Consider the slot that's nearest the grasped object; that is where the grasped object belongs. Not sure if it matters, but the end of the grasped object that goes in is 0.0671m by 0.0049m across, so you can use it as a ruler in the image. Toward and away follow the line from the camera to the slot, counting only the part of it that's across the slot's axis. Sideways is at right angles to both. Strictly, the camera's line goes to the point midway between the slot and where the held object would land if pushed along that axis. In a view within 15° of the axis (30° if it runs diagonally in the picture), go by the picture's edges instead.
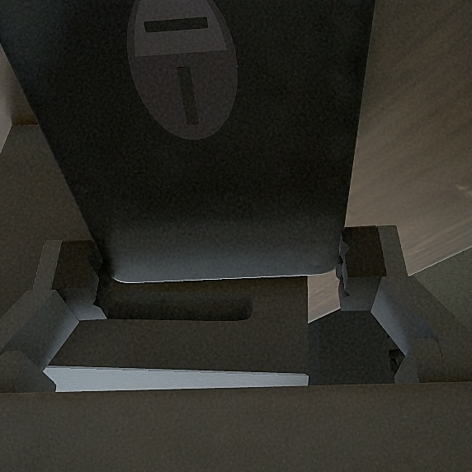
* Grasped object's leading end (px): [224, 275]
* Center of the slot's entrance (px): [139, 305]
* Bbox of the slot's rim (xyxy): [31, 290, 252, 320]
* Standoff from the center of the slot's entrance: 12.0 mm
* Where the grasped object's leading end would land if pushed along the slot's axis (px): [228, 294]
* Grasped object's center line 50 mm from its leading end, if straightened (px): [197, 157]
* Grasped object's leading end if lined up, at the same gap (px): [129, 287]
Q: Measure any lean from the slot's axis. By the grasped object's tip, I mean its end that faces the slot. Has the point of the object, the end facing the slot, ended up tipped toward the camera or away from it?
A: Toward the camera
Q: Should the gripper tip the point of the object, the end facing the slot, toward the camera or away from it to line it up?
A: Away from it
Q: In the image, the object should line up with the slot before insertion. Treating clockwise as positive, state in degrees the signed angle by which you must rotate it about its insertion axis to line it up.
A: +4°
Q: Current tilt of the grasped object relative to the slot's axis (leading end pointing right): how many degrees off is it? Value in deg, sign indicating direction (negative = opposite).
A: -3
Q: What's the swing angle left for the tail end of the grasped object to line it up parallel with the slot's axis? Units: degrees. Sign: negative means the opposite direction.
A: 3
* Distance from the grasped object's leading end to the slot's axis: 28.4 mm
